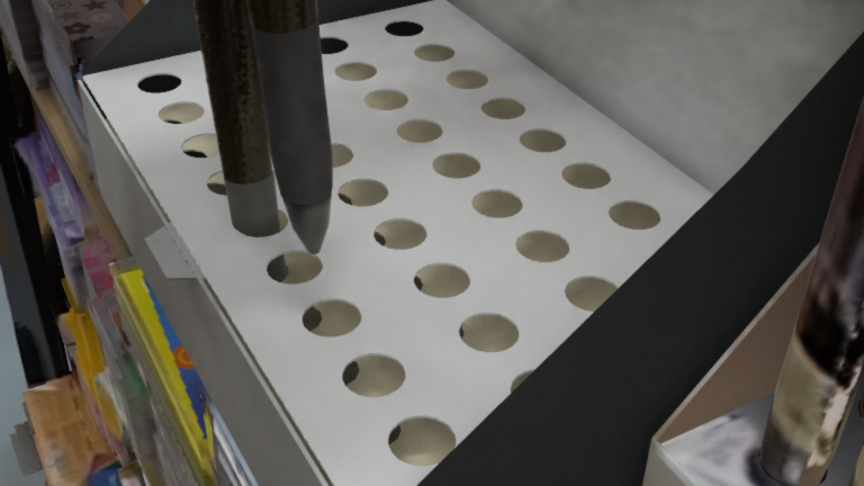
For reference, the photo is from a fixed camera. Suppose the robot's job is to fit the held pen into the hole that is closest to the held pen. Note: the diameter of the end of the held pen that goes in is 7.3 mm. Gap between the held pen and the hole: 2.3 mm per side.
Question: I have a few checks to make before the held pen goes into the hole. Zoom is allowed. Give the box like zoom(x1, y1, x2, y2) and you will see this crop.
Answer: zoom(180, 90, 460, 370)
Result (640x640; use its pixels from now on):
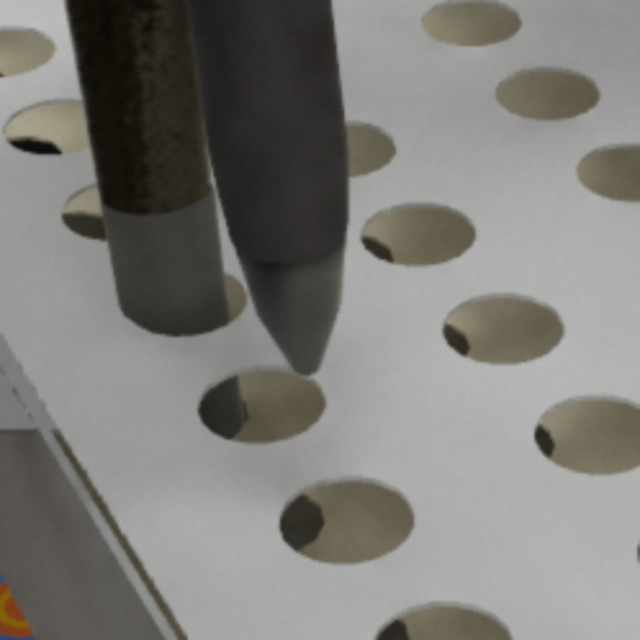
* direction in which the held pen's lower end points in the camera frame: [0.02, 0.75, 0.66]
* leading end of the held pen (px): (306, 366)
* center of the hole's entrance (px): (346, 519)
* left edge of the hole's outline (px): (278, 524)
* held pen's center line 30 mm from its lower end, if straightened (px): (286, 50)

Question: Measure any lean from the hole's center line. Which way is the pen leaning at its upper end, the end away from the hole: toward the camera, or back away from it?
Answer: Toward the camera

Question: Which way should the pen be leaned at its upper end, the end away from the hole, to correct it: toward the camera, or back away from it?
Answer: Back away from it
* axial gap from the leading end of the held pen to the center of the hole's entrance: 16.9 mm

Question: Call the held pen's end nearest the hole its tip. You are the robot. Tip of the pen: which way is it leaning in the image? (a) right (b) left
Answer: a

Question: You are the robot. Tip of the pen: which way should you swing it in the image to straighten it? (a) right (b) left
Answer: b
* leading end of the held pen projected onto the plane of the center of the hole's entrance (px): (316, 520)

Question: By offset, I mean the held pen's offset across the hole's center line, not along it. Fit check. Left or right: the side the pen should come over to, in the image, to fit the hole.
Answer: Right
